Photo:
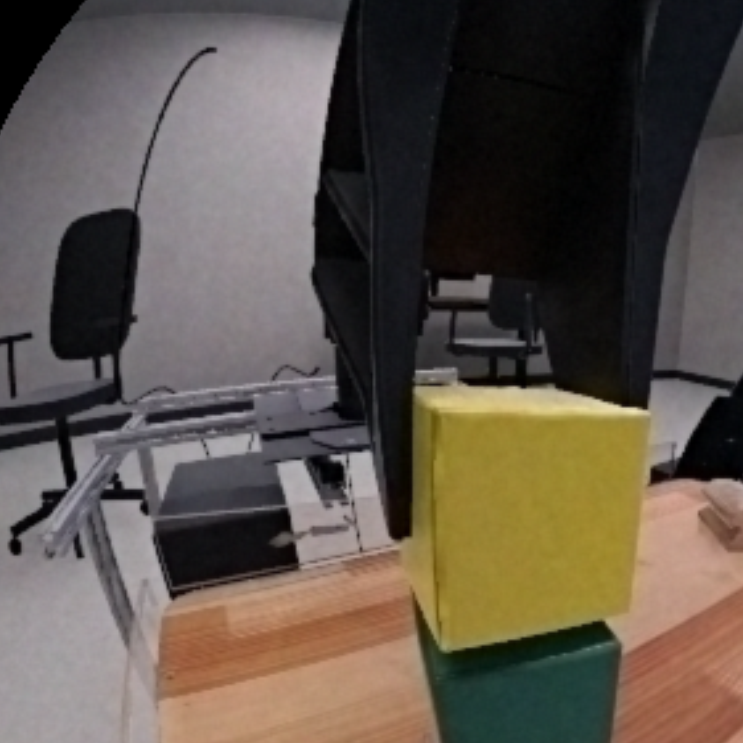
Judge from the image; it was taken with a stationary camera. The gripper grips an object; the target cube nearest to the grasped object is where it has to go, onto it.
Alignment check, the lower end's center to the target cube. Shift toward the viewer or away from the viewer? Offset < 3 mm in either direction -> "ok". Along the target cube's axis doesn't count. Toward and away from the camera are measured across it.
ok

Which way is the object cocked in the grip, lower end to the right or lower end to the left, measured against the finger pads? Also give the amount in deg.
right, 1°

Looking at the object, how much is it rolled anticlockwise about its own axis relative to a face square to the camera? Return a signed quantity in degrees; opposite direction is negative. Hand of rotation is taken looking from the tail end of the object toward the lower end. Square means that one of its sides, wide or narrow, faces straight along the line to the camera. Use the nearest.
21

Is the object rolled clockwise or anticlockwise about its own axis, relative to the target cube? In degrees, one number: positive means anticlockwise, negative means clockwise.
7

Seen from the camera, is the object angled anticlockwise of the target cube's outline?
Yes

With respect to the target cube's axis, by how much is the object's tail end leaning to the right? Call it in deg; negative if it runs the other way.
2

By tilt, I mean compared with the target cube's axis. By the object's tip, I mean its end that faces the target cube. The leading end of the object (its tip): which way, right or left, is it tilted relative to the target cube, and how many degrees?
Left, 2°

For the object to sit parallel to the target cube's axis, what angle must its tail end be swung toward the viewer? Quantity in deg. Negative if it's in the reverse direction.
5

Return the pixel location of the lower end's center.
(505, 588)

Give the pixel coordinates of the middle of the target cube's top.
(504, 605)

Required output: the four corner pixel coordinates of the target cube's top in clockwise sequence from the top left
(407, 569), (556, 552), (627, 643), (428, 682)

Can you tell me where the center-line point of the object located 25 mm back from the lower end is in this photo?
(510, 429)

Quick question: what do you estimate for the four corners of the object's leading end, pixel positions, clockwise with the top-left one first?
(400, 561), (547, 544), (633, 615), (441, 656)

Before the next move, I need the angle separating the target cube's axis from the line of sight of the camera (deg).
56°

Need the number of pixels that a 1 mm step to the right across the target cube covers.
6.3

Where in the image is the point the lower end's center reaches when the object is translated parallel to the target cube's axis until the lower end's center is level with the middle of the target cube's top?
(506, 603)
